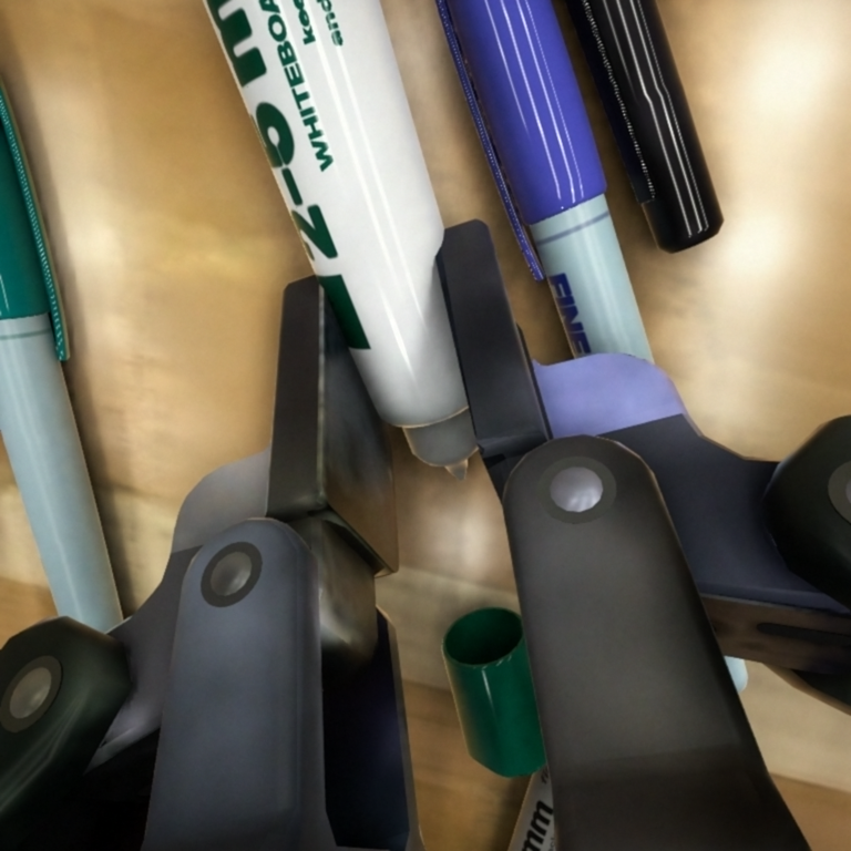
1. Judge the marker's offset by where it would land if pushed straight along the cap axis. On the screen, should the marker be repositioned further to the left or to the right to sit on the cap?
It should be repositioned further to the left.
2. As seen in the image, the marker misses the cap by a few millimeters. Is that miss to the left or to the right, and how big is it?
To the right, 4 mm
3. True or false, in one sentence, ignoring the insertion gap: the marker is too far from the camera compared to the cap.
True, it is too far from the camera.
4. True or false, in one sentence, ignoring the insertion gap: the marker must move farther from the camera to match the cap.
False, it must not move farther from the camera.
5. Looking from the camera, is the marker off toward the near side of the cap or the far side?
Far side
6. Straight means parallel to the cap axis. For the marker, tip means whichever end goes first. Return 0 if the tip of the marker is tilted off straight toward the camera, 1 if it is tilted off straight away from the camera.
1
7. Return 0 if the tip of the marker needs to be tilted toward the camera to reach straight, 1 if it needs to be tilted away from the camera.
0
